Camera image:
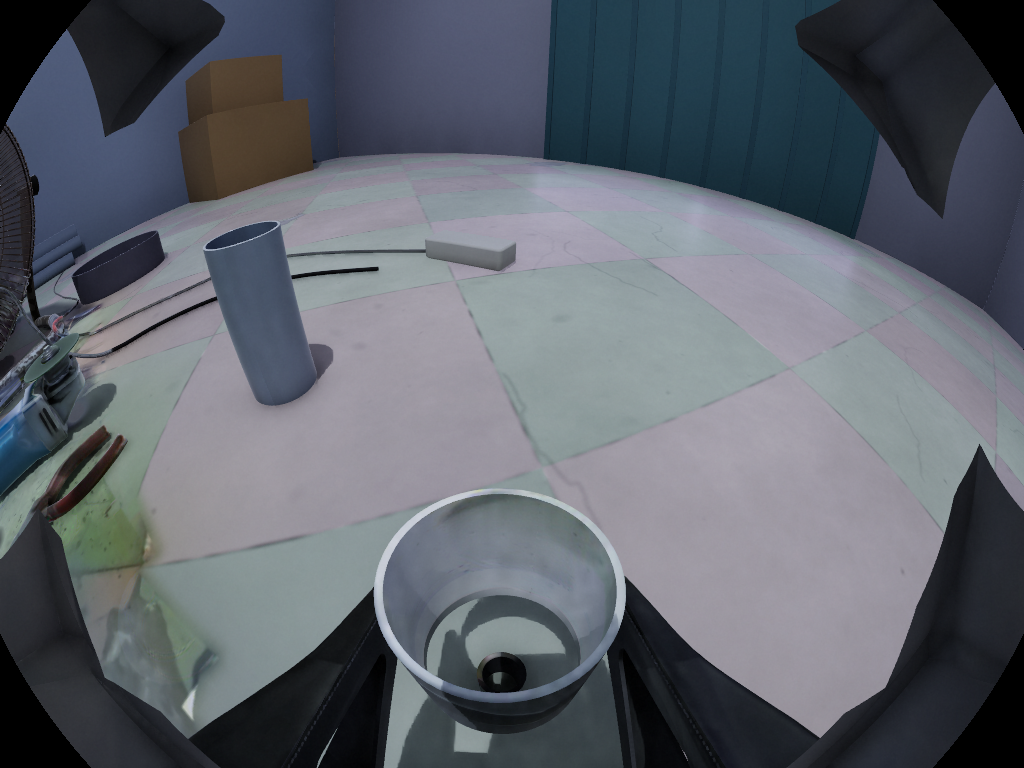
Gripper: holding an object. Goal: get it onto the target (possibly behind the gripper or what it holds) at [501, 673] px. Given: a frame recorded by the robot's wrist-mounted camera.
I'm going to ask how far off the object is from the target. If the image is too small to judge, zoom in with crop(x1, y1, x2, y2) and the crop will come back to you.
crop(400, 488, 680, 768)
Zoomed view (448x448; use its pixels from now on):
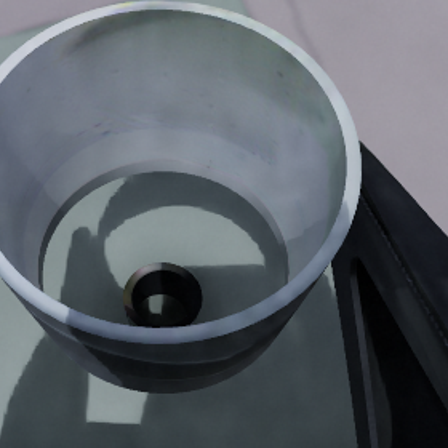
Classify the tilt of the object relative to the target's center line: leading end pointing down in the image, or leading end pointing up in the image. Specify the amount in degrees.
down, 5°
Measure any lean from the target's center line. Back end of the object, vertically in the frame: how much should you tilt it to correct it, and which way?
5°, down
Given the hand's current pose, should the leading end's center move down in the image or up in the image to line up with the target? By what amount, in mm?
down, 2.9 mm
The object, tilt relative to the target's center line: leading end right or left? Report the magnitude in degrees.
right, 1°
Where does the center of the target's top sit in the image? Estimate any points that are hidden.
[162, 297]
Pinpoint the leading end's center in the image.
[163, 272]
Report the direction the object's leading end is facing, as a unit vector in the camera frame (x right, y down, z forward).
[-0.01, 0.84, 0.54]
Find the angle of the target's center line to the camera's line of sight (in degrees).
10°
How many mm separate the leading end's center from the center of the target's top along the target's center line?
Unclear when looking along the axis: about 8 to 24 mm. A look from the side would settle it.
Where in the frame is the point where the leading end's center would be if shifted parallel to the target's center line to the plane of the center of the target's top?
[162, 286]
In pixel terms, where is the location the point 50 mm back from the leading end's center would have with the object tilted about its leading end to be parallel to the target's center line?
[167, 202]
